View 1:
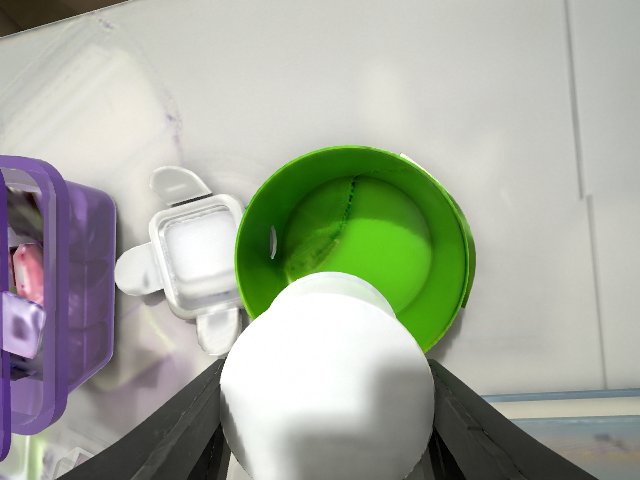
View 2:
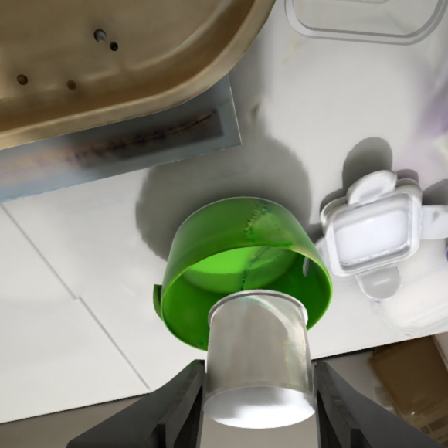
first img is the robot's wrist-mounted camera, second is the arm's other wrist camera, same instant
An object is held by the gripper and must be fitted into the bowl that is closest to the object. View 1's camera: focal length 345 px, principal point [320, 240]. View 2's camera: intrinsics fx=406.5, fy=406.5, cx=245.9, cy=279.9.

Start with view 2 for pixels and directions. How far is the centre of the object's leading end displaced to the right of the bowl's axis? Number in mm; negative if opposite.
3.9

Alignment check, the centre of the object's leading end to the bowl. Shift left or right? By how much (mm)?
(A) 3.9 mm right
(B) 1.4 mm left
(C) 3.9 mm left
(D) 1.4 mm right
C
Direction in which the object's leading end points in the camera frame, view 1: [0.05, -0.02, 1.00]
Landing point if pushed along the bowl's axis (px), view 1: [339, 318]
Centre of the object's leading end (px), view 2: [257, 318]
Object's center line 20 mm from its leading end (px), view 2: [258, 354]

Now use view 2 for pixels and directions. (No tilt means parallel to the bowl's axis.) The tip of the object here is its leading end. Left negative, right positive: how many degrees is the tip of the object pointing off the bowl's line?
7.8°

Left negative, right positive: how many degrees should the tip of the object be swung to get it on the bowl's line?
-7.8°

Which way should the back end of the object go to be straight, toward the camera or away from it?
Toward the camera, by 2.8°.

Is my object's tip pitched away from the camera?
No.

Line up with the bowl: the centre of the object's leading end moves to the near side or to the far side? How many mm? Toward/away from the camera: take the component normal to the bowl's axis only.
23.2 mm to the far side

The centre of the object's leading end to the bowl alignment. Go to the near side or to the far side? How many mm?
23.2 mm to the far side
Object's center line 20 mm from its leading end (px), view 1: [328, 360]
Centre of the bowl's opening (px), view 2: [248, 308]
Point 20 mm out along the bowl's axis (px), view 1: [338, 272]
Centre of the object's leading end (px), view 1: [330, 339]
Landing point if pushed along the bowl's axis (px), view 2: [250, 280]
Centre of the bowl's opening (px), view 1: [344, 264]

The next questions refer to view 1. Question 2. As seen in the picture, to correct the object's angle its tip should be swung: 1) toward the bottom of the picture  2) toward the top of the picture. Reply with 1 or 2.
2

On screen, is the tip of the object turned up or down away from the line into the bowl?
down
